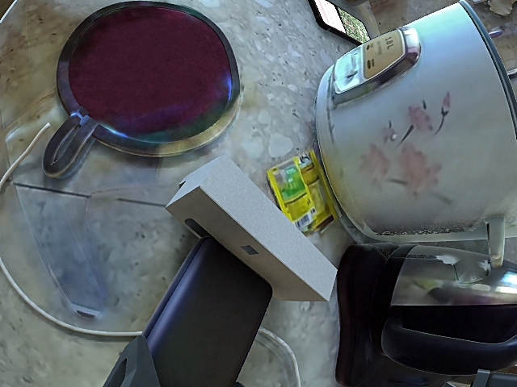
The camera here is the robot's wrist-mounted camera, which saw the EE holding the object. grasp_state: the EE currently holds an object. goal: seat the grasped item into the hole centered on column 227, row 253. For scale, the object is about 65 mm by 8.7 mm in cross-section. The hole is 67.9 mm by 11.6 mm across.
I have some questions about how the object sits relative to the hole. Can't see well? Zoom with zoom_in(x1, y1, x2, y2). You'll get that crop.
zoom_in(140, 117, 410, 387)
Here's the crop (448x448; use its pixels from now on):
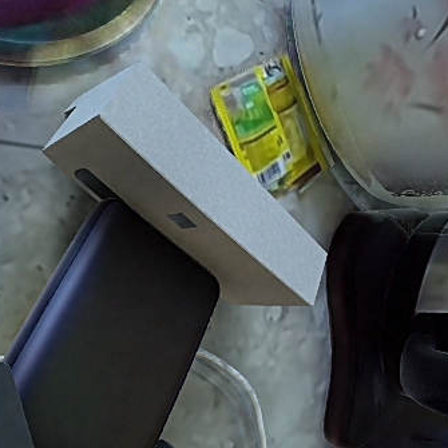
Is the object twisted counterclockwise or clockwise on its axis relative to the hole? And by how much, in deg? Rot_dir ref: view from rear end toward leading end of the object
1° clockwise
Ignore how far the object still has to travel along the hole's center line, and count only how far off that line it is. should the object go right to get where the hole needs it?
no
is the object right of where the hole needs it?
yes
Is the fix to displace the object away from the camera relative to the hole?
No
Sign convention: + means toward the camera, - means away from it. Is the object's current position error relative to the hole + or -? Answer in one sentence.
The error is -.
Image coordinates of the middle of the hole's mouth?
[144, 226]
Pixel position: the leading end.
[168, 241]
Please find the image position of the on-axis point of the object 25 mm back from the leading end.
[140, 298]
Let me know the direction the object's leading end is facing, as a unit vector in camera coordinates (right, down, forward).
[0.36, -0.69, 0.63]
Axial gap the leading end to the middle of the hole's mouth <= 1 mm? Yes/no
yes
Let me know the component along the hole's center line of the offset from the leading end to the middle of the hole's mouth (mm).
0.1
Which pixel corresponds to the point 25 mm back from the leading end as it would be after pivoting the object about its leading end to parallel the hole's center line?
[139, 298]
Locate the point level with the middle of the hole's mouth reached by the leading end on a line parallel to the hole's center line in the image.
[168, 241]
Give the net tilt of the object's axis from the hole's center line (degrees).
1
